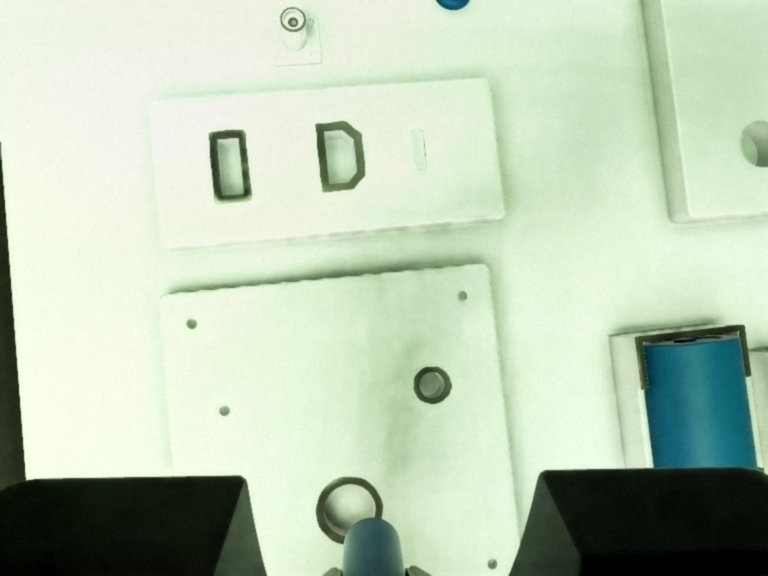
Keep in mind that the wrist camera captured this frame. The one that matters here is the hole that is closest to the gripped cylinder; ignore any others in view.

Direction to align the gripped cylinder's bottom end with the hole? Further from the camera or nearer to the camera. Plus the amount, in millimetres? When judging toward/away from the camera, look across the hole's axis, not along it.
nearer, 2.5 mm

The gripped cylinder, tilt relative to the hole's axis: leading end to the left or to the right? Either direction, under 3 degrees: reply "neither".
right

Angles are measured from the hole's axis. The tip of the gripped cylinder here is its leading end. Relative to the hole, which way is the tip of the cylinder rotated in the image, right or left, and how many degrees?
Right, 4 degrees

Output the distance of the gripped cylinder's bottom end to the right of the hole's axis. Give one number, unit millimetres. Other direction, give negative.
4.5

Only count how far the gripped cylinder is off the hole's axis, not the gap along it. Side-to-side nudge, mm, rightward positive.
-4.5 mm

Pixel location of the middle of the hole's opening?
(349, 510)

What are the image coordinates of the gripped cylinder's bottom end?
(372, 545)

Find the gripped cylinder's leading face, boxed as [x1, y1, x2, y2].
[343, 516, 400, 574]

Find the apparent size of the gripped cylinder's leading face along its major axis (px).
58 px

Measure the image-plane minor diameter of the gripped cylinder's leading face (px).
56 px

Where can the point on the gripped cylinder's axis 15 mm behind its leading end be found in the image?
(372, 567)

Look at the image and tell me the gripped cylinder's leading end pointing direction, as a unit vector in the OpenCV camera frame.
[-0.03, 0.04, 1.00]

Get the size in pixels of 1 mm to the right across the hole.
3.1

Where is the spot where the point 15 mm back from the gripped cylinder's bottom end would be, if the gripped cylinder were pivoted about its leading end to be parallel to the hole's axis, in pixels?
(376, 565)

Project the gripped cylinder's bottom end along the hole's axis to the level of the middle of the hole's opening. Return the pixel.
(364, 515)
